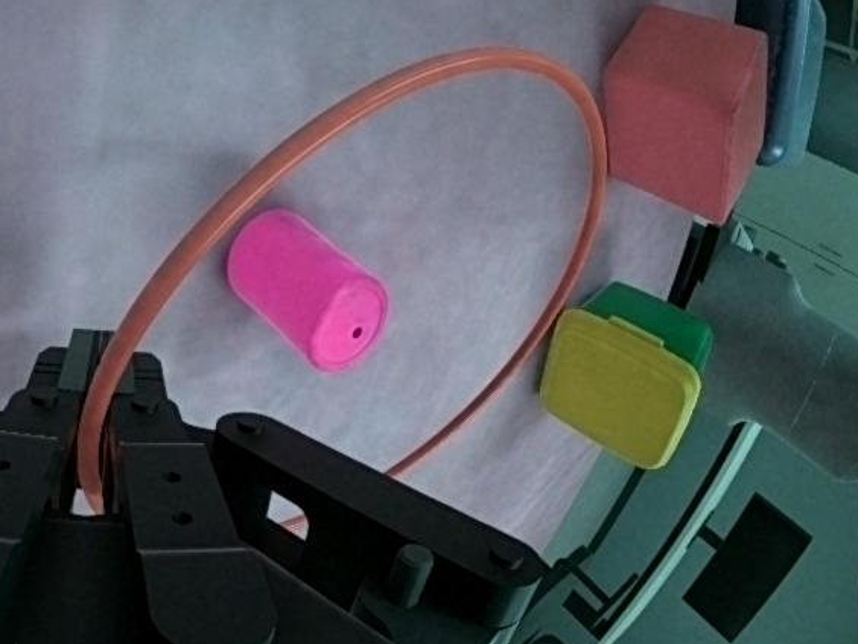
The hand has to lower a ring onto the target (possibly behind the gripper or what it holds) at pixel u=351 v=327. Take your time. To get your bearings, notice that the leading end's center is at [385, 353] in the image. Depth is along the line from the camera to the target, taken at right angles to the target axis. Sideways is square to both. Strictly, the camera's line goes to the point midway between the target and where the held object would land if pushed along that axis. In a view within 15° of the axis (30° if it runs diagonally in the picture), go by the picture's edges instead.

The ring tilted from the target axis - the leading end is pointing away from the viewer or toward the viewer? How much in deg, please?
Toward, 7°
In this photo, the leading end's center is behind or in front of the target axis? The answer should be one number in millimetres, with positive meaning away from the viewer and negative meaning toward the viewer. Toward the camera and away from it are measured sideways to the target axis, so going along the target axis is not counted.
-10.5
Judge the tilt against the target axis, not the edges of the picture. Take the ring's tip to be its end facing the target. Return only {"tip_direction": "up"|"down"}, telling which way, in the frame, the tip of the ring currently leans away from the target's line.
{"tip_direction": "up"}
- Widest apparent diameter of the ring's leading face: 642 px
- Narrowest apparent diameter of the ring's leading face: 327 px
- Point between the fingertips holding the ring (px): [98, 379]
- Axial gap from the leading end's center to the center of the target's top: 20.9 mm
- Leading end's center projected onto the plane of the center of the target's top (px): [330, 311]
